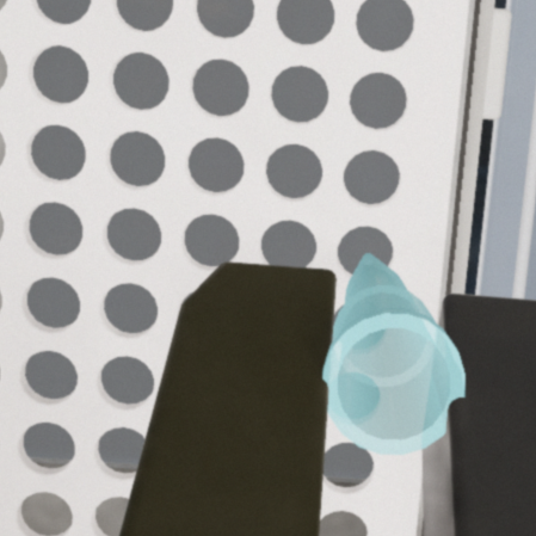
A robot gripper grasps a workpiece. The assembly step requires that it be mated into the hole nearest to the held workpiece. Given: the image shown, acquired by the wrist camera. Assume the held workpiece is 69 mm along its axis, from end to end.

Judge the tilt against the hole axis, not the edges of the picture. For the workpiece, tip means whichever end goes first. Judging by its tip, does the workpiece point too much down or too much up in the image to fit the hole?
down

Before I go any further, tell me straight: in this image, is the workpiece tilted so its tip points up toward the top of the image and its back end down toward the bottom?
No

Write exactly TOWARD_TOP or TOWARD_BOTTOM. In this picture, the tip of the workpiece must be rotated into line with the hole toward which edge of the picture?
TOWARD_TOP
